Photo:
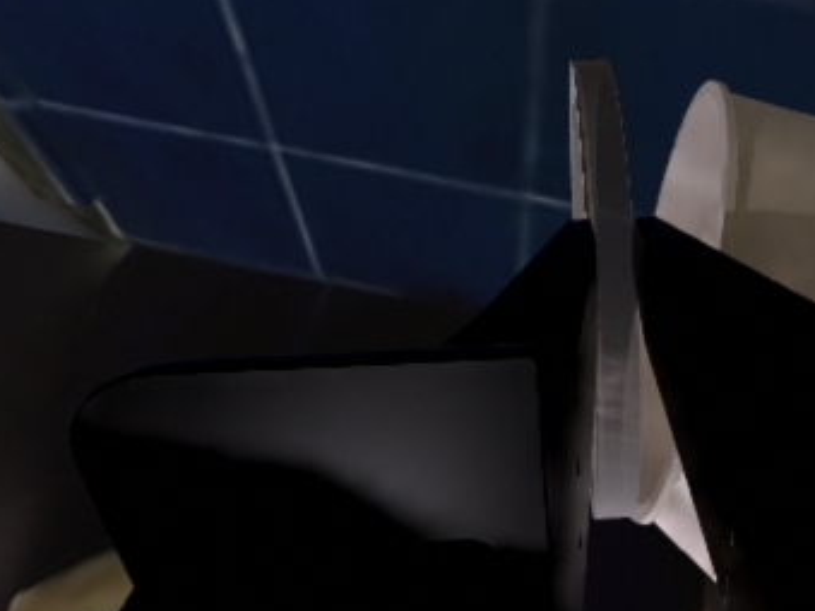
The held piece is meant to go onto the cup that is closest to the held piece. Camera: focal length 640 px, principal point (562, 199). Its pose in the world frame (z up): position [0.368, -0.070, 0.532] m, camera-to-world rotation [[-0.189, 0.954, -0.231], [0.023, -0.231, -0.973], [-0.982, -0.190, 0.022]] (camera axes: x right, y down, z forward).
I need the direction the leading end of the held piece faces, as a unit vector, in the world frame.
[-0.24, 0.03, -0.97]
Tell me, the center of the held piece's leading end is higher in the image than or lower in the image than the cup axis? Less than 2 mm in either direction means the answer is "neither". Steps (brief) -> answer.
Leading end at (611, 278), cup at (663, 290)
Gap along the axis ≈ 14.1 mm
Pushed straight on, it lands at (663, 288)
Its miss has a component of 2.4 px up in the image
Scale that way ≈ 3.77 px/mm
Offset = 2.4 / 3.77 = 0.6 mm
Answer: neither
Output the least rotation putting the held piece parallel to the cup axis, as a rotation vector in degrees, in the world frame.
[-2, -14, 0]
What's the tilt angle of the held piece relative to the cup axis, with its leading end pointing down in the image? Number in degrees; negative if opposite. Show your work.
Leading end at (611, 278)
10 mm back along its center line: (574, 279)
If it were straight, that would be at (575, 270)
The difference has a component of 8.9 px down in the image
At about 3.75 px/mm, that's 8.9 / 3.75 = 2.4 mm
Its rear end leans asin(2.4 / 10) = 14° that way, so its leading end points up in the image
Answer: -14
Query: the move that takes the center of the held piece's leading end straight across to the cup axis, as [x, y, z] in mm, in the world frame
[0.7, 0.6, 0.0]
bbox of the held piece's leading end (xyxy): [595, 60, 641, 516]
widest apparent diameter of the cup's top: 448 px
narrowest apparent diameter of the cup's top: 75 px
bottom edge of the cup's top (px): (625, 507)
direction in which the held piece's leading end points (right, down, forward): [1.00, -0.05, 0.01]
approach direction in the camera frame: [0.98, 0.19, -0.02]
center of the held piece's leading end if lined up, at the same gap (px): (611, 280)
